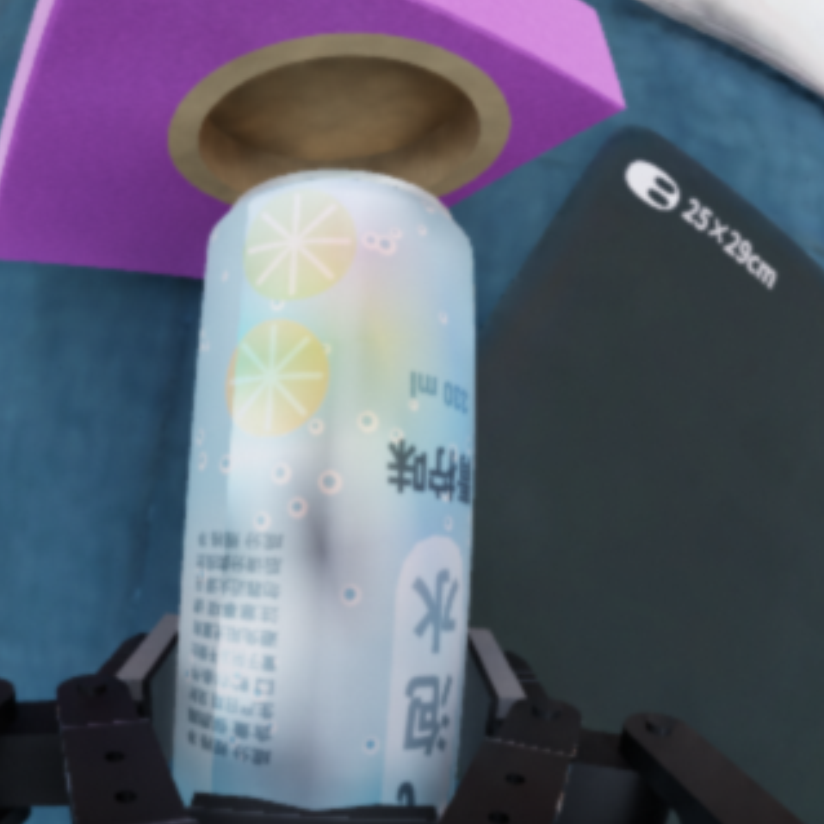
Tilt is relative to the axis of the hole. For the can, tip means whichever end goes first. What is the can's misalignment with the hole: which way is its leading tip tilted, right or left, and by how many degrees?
Right, 6 degrees
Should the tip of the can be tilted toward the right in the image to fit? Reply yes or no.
no
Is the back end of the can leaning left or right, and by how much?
Left, 6°
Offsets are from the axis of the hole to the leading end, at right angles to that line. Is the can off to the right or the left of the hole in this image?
The left
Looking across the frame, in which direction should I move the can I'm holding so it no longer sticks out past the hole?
To the right.
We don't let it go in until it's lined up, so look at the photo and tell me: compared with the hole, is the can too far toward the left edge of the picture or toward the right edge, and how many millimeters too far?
Toward the left edge, 1.2 mm
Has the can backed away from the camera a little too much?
Yes
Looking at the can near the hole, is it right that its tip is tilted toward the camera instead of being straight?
No
